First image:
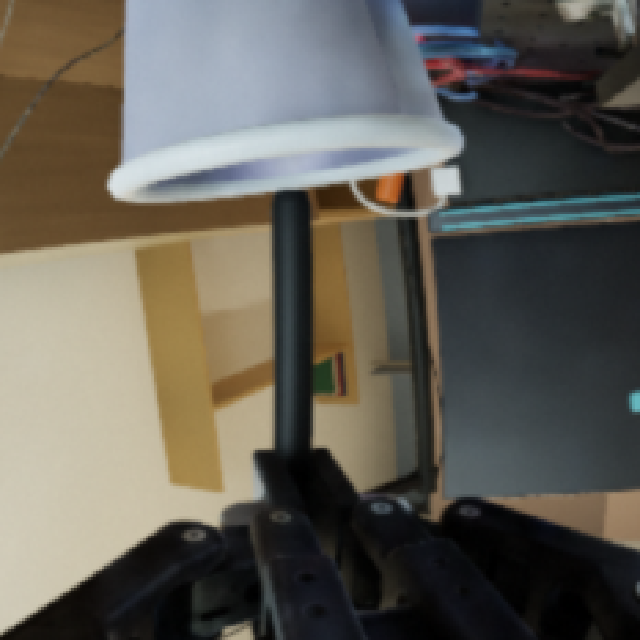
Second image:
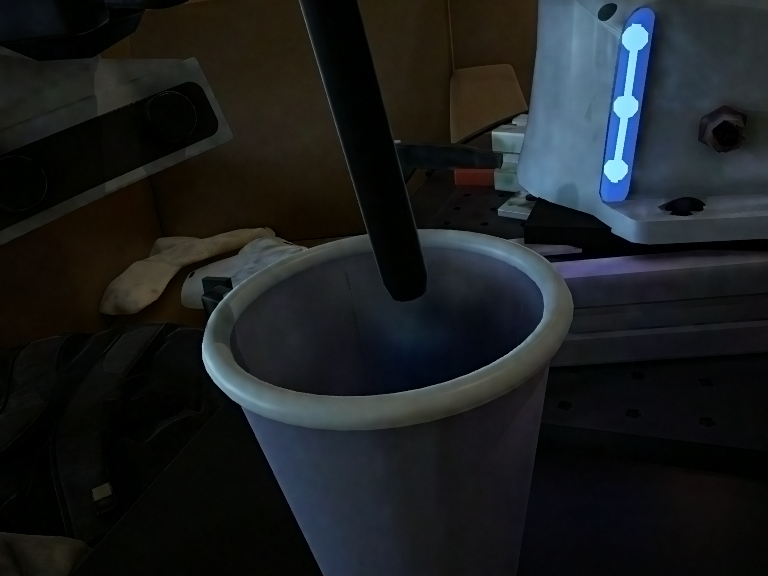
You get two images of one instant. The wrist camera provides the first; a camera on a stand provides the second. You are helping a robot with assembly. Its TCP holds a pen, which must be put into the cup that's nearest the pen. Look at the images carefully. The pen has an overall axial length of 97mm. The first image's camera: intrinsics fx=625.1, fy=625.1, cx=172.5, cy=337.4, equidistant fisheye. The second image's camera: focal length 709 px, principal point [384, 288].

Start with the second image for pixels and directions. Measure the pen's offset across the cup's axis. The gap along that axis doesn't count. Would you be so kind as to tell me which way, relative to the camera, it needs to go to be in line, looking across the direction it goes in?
Away from the camera
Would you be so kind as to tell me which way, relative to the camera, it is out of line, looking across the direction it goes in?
Toward the camera
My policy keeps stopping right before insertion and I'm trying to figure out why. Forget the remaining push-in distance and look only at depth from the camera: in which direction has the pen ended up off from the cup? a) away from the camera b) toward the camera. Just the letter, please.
b
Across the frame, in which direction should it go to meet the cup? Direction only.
left
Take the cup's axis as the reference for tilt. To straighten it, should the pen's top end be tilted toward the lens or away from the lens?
Away from the lens, 2 degrees.
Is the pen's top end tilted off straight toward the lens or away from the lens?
Toward the lens, 2 degrees.
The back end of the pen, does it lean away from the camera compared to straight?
No
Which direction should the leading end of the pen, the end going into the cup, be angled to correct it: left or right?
left
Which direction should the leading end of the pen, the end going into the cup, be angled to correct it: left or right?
left
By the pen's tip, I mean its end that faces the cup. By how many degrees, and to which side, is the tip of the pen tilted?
7° to the right
